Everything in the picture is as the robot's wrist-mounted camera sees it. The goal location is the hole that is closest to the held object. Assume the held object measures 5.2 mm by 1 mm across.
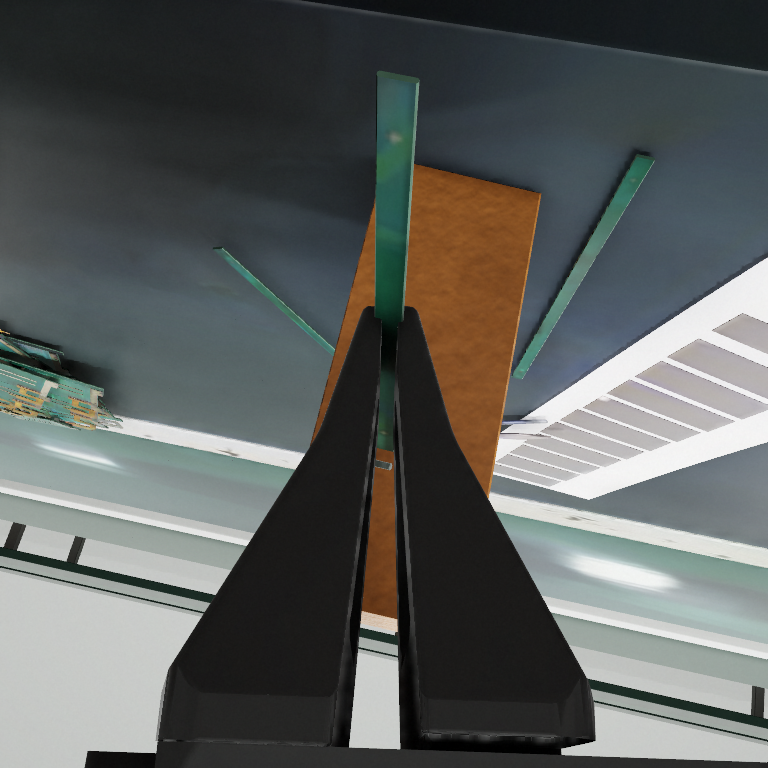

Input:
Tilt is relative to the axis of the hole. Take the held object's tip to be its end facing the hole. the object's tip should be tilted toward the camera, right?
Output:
no
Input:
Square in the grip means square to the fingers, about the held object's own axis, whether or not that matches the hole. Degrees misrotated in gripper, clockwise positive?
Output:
+12.8°
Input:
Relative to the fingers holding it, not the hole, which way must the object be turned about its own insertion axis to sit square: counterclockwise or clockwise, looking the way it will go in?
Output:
Counterclockwise
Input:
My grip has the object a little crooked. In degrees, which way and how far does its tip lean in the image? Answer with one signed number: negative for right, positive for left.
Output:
-5.9°
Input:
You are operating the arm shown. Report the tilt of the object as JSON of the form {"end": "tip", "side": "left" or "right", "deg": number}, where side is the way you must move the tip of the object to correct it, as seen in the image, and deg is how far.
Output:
{"end": "tip", "side": "left", "deg": 5.9}
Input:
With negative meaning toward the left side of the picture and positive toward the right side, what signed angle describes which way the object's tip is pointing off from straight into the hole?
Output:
+5.9°
